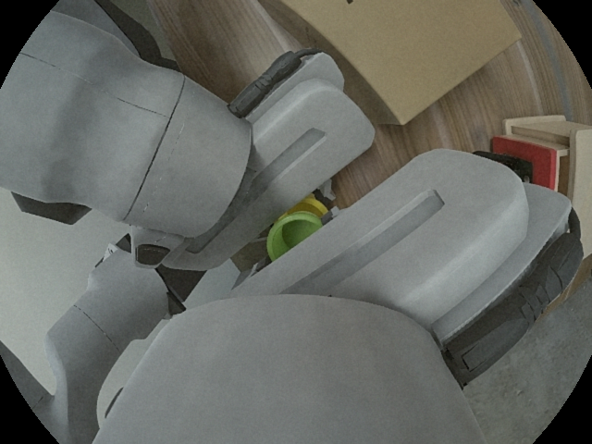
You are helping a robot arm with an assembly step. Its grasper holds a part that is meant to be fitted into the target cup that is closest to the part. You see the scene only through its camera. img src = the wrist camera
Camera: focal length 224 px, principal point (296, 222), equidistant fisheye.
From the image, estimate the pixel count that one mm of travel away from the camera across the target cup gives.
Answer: 1.0

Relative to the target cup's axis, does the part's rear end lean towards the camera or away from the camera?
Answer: Towards

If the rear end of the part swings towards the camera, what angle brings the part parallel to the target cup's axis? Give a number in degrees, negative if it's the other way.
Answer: -11

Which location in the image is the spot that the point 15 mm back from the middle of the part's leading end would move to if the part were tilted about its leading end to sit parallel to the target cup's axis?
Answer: (300, 240)

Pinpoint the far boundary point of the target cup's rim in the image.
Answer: (297, 245)

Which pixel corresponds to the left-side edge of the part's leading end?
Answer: (281, 227)

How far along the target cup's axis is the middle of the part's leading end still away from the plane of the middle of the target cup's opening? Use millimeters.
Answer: 9.5 mm

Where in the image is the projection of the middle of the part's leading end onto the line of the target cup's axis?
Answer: (300, 229)

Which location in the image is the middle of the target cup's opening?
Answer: (302, 225)

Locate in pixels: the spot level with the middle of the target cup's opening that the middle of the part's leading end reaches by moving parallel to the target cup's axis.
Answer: (304, 227)

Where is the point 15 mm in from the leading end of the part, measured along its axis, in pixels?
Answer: (301, 237)

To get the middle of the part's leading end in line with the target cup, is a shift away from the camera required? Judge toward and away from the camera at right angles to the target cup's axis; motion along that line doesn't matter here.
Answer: No

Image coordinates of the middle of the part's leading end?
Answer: (302, 232)

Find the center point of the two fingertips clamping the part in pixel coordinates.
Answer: (300, 243)

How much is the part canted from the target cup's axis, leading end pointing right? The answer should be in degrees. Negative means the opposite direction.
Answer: -1

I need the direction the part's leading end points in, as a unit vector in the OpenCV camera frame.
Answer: [0.08, -0.25, 0.97]
